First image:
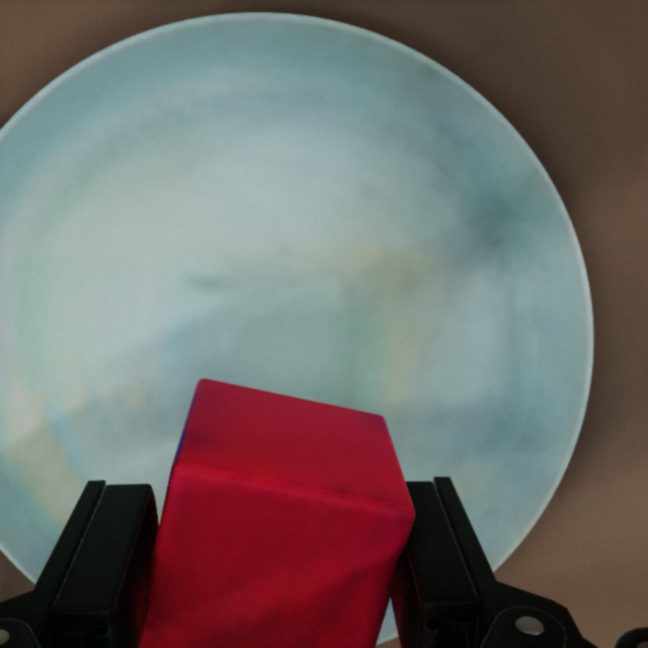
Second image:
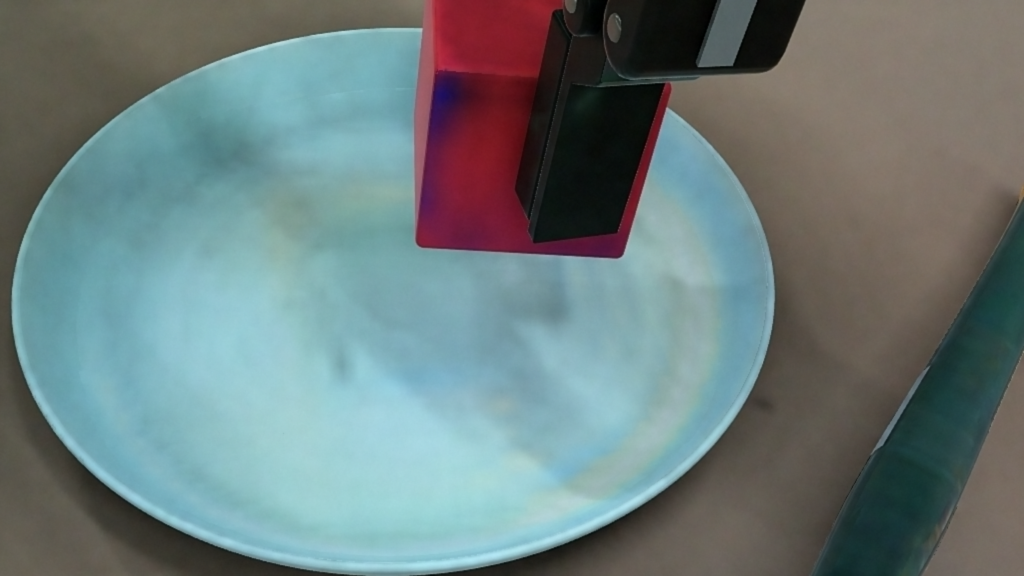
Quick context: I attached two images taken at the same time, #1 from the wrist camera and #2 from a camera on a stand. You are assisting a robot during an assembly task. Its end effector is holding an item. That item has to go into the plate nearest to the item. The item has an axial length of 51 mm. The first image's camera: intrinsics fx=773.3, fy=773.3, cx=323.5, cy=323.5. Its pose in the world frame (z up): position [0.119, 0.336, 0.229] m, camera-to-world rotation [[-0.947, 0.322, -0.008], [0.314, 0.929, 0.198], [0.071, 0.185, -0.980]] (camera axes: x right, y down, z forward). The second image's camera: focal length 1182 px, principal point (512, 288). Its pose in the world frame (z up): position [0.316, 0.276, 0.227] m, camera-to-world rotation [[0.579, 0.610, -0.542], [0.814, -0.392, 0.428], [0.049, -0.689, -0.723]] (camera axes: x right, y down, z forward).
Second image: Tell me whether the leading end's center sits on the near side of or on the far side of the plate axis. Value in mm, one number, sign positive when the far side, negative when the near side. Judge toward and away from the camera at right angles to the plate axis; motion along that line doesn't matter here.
8.7
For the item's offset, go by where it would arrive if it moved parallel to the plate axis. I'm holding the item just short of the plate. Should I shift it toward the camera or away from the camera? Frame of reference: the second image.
I should shift it toward the camera.
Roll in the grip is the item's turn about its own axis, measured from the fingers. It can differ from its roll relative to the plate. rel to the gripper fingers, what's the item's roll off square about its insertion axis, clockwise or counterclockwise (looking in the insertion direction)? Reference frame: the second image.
clockwise
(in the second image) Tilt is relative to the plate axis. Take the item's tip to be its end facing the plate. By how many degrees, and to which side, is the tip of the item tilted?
5° to the left
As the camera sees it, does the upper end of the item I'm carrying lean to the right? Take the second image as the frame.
Yes
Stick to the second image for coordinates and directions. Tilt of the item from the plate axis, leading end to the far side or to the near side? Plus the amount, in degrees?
0°
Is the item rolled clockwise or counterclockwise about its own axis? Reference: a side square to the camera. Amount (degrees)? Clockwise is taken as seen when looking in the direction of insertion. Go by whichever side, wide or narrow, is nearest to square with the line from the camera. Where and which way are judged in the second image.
counterclockwise, 11°
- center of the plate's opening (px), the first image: (268, 365)
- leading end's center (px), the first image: (272, 478)
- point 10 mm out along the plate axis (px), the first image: (268, 374)
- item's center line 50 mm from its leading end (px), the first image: (270, 592)
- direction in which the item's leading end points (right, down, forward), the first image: [-0.05, -0.27, 0.96]
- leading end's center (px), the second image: (513, 185)
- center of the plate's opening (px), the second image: (402, 240)
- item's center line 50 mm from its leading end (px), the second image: (546, 12)
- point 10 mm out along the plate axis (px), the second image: (402, 210)
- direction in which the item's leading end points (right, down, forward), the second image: [-0.14, 0.69, 0.71]
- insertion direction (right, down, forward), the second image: [-0.05, 0.69, 0.72]
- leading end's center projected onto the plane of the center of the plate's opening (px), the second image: (511, 218)
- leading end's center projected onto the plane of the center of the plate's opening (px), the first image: (272, 463)
